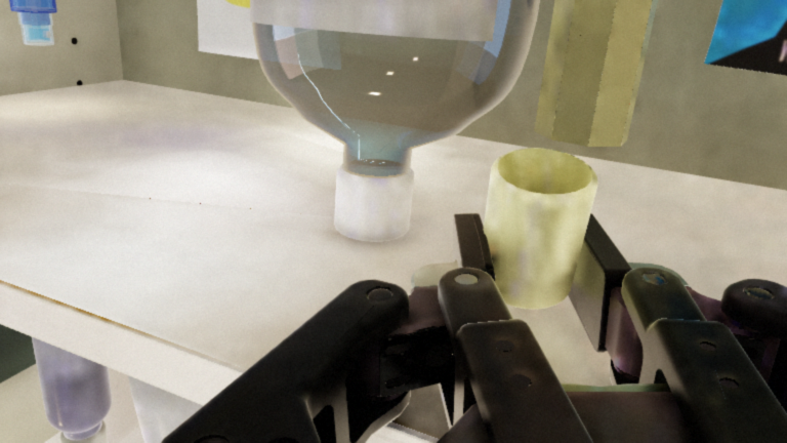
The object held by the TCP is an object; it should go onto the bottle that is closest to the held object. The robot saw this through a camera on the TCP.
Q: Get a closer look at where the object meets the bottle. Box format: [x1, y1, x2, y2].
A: [380, 100, 660, 380]
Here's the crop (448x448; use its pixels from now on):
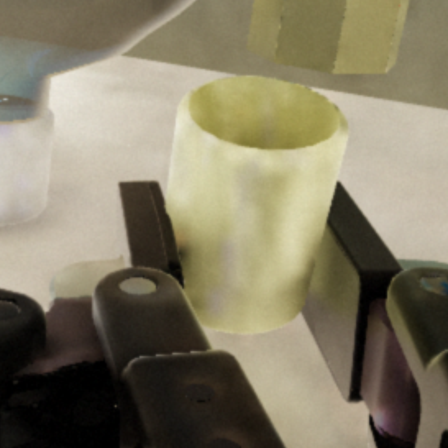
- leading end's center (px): [262, 110]
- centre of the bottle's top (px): [320, 56]
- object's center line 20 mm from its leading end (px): [245, 220]
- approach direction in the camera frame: [0.07, -0.93, -0.36]
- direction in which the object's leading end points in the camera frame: [-0.01, -0.82, -0.57]
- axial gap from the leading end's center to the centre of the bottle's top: 9.0 mm
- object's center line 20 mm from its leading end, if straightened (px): [241, 234]
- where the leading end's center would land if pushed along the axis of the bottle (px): [273, 51]
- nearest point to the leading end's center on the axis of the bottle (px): [309, 116]

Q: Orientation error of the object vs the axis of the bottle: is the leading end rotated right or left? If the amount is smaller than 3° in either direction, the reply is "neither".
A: neither

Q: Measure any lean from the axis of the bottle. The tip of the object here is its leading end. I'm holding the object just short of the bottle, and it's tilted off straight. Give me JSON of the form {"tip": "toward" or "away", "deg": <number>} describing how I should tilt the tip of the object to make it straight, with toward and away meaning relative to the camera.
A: {"tip": "away", "deg": 14}

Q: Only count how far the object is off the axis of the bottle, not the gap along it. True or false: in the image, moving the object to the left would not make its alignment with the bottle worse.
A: False

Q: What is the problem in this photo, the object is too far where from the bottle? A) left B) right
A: A
